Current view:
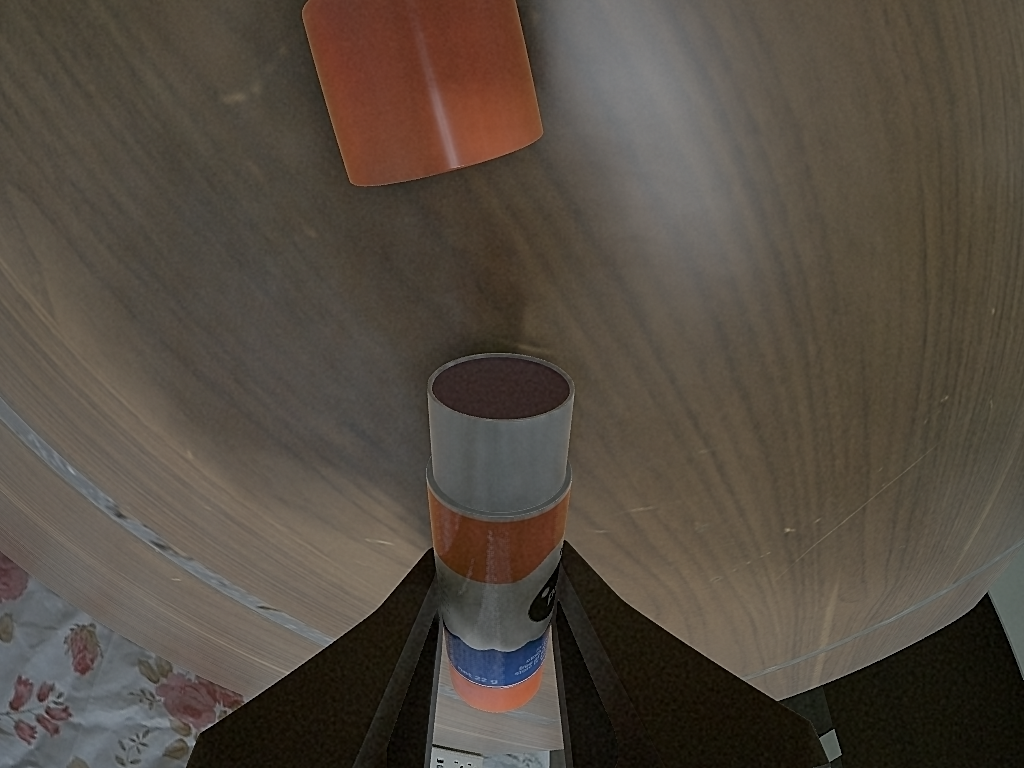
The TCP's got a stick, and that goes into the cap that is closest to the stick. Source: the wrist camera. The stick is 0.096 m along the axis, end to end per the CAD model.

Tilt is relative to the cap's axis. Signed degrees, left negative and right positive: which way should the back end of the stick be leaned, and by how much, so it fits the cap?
+14°
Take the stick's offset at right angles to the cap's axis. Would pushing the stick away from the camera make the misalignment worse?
No
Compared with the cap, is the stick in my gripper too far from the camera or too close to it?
It's too close to the camera.
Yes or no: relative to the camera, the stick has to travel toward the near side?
No
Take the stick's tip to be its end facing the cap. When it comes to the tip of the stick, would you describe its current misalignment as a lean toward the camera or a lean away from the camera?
Away
